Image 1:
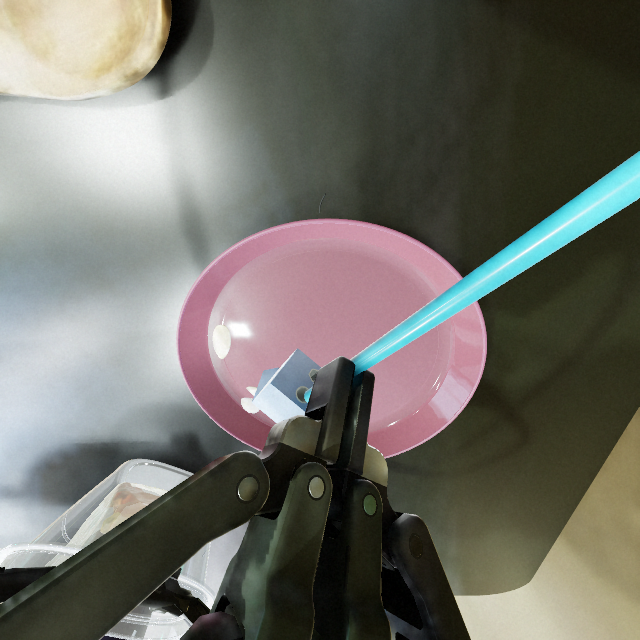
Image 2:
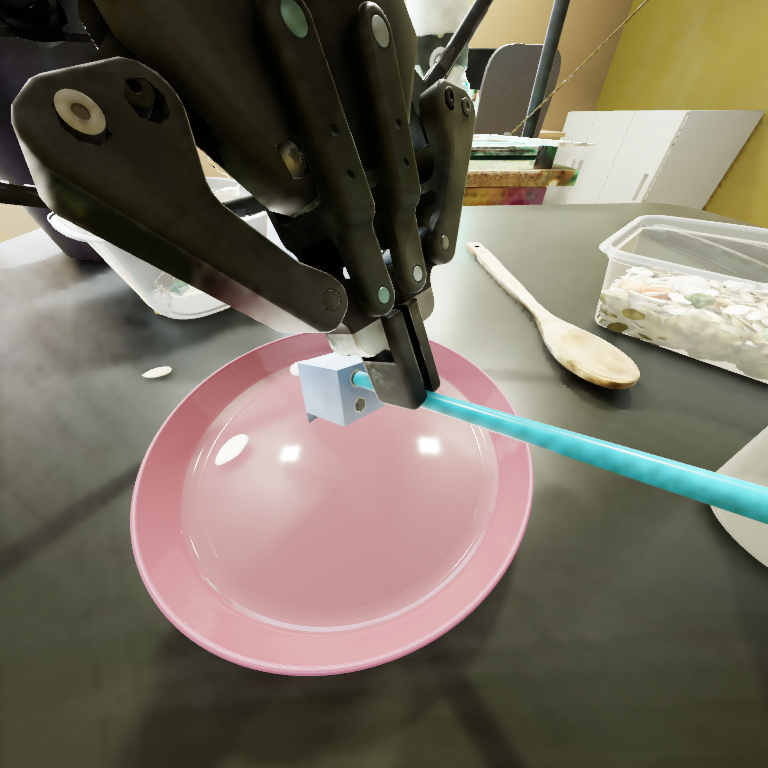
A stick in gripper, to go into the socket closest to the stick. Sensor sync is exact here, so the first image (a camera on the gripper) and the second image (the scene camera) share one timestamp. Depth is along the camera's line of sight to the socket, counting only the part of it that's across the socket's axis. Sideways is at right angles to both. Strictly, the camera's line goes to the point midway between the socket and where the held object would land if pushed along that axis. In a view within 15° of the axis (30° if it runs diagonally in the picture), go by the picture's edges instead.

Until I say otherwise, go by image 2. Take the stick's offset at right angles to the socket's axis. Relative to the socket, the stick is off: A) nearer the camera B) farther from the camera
A

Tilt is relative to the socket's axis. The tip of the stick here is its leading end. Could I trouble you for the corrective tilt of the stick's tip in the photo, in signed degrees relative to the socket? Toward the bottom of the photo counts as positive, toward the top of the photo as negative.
+4.0°

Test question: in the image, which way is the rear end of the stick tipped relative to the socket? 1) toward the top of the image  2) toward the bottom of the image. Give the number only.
2
